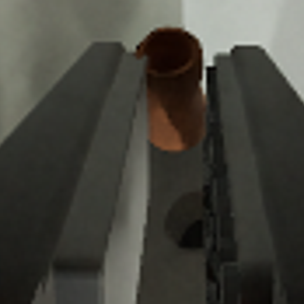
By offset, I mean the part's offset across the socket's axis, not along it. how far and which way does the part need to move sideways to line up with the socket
2.2 mm left
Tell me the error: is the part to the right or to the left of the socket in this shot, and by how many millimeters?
To the right, 2.2 millimeters
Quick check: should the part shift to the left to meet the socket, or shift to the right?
It should shift to the left.
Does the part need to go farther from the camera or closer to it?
Closer to the camera, by 2.9 mm.
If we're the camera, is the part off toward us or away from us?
away from us
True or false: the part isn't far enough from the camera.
False
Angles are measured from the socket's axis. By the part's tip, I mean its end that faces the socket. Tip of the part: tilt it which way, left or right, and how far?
6.7° to the right
